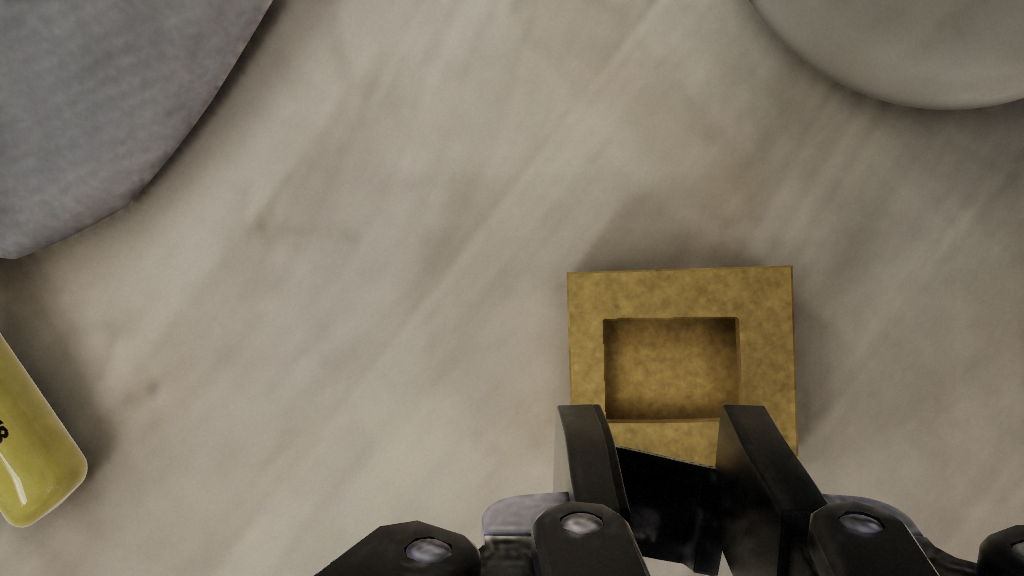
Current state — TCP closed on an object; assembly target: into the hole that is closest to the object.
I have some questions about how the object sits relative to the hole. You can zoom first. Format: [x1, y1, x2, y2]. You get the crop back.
[430, 110, 890, 570]
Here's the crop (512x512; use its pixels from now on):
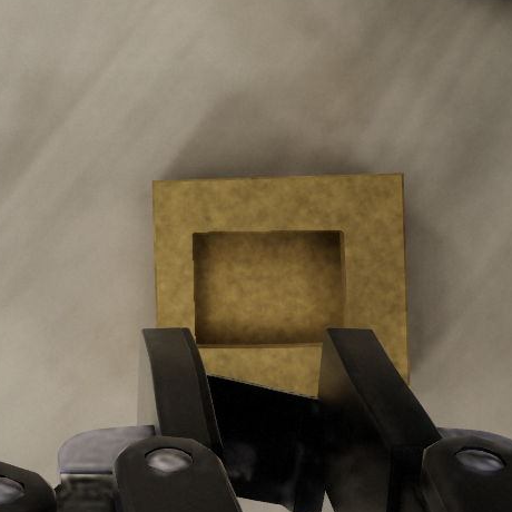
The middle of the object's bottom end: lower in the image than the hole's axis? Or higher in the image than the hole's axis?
Lower
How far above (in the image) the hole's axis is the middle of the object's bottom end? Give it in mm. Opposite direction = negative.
-19.7
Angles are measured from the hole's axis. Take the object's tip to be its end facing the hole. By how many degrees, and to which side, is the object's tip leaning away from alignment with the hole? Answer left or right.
7 degrees, left
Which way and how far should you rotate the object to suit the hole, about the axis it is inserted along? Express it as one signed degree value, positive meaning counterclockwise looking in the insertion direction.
+13°
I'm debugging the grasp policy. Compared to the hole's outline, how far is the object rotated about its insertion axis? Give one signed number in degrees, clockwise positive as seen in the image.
13°
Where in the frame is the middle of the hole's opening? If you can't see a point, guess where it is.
(270, 289)
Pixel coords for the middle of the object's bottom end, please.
(239, 437)
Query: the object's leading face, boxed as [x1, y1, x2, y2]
[153, 365, 325, 508]
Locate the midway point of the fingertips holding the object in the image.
(249, 387)
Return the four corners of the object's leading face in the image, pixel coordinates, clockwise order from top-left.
(176, 365), (325, 396), (303, 508), (153, 478)
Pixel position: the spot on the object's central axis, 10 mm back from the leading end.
(252, 450)
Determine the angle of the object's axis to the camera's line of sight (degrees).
14 degrees
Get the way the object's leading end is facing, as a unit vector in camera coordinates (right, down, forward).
[-0.04, 0.02, 1.00]
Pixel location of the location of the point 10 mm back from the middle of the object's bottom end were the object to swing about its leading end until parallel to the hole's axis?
(243, 452)
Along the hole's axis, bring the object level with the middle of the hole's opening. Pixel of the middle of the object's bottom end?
(232, 401)
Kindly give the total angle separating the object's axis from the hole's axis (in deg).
7 degrees
